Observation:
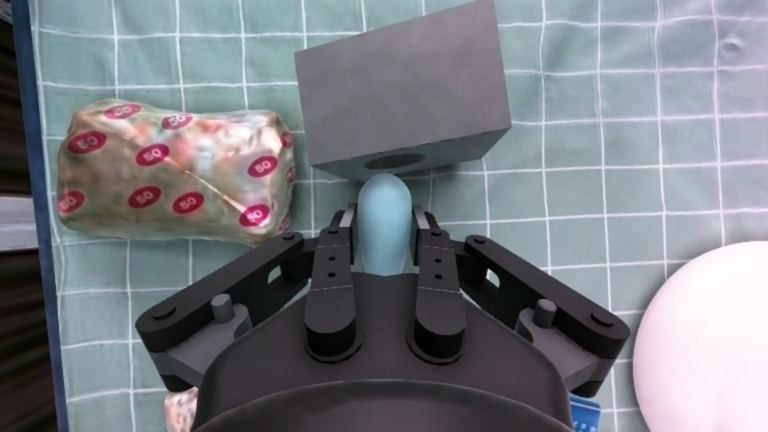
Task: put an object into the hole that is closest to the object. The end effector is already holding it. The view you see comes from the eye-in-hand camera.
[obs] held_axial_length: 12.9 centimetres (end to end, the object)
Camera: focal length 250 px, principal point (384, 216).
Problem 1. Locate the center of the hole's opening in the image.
(394, 162)
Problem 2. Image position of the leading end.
(384, 173)
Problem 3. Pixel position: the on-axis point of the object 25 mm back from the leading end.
(384, 216)
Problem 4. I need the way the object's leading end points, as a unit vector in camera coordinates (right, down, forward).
[0.01, -1.00, 0.00]
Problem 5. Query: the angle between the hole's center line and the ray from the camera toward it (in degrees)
78
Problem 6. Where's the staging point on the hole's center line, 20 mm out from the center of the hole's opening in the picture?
(399, 195)
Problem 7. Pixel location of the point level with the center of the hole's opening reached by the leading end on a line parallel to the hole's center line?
(383, 162)
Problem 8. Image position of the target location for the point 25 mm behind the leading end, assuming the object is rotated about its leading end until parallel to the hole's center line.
(390, 216)
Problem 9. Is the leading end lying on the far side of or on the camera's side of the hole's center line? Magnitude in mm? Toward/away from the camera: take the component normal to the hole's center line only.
Hard to tell from this view: probably between 11 mm to the camera's side and 1 mm to the far side. A closer look or another angle would help.
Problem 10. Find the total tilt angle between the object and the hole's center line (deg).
8
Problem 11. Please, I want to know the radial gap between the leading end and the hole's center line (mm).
7
